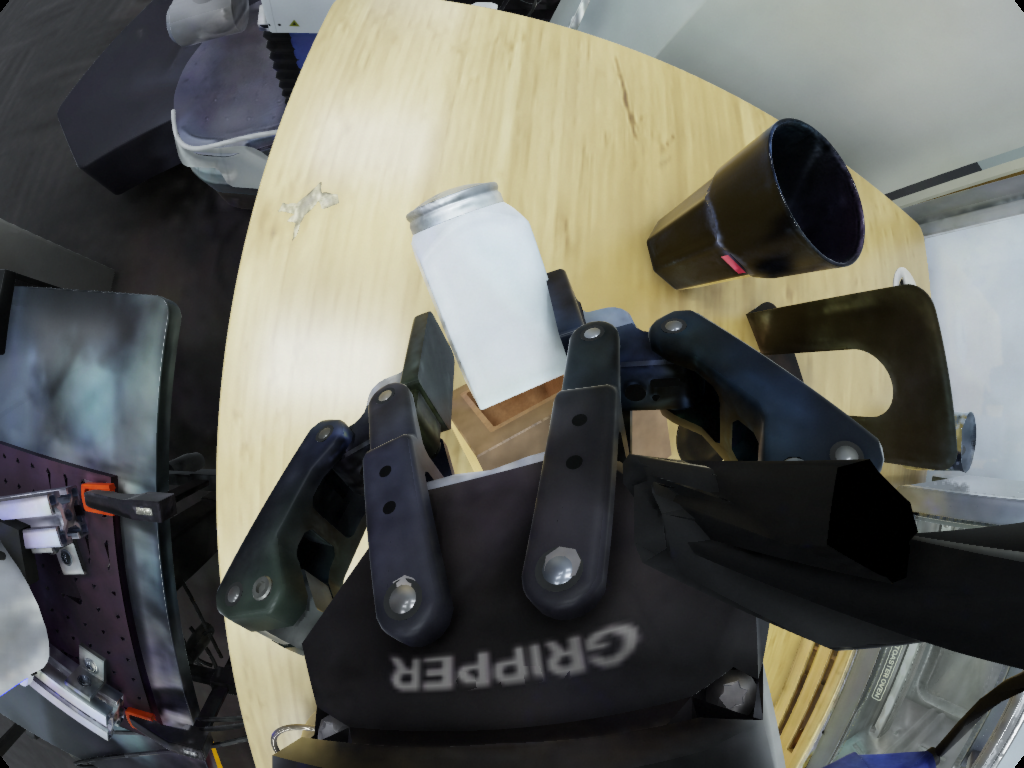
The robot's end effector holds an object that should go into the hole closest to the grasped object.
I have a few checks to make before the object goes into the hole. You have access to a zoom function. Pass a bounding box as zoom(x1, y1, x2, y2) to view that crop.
zoom(340, 120, 810, 590)
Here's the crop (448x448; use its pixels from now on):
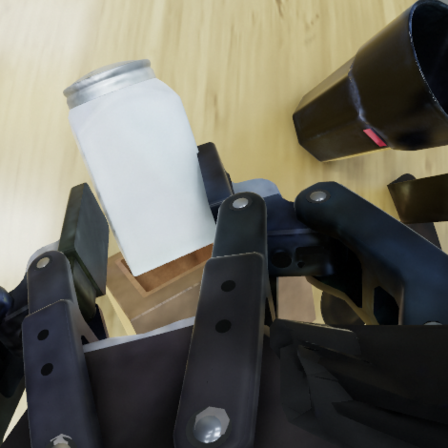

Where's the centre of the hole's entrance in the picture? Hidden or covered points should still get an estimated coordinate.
(168, 256)

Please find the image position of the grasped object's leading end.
(168, 243)

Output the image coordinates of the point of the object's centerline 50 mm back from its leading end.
(120, 115)

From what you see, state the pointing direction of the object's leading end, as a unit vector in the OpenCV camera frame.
[0.33, 0.87, 0.36]

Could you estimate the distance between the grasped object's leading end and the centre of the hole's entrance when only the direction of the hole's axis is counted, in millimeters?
18 mm

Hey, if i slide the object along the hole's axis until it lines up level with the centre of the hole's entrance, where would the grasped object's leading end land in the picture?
(182, 281)

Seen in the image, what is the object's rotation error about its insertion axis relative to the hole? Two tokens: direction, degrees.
clockwise 7

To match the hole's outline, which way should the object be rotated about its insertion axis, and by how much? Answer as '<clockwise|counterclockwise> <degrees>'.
counterclockwise 7

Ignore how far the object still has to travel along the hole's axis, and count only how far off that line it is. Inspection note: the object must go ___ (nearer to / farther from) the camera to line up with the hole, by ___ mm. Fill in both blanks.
Farther from, 24 mm

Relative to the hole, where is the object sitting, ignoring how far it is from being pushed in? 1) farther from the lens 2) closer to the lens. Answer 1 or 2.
2

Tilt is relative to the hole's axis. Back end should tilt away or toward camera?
toward

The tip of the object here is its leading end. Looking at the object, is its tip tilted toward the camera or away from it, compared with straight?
toward

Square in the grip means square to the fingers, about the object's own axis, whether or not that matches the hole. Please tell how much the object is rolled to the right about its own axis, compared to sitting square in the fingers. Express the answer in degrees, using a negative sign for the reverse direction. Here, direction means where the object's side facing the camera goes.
18

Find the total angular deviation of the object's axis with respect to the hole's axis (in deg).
7 degrees
